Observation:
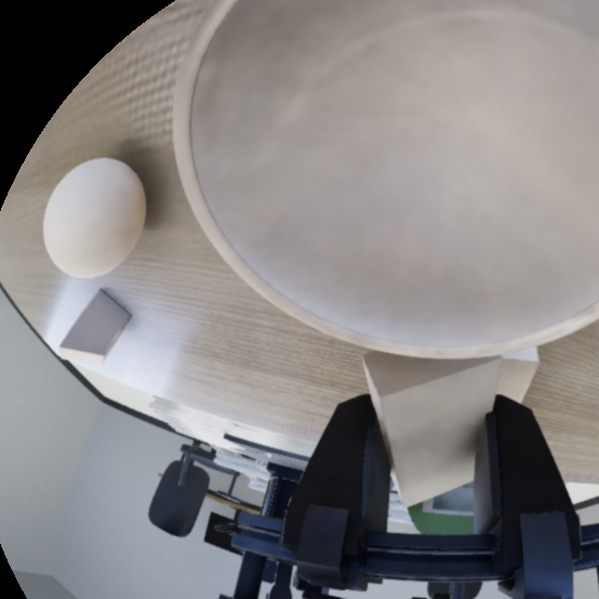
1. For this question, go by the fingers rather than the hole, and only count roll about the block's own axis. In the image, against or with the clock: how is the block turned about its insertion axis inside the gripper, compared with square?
against the clock
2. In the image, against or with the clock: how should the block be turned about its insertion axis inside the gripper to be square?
with the clock
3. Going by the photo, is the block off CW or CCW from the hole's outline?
It's off 30° CCW.
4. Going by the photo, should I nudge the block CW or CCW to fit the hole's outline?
Nudge it 30° CW.
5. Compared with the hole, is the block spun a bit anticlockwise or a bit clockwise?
anticlockwise
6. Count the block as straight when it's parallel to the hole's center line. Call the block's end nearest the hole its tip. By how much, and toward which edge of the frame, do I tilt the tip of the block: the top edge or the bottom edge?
12° toward the top edge
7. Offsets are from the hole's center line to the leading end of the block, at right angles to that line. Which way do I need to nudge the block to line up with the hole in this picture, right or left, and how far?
Right, 13.7 mm
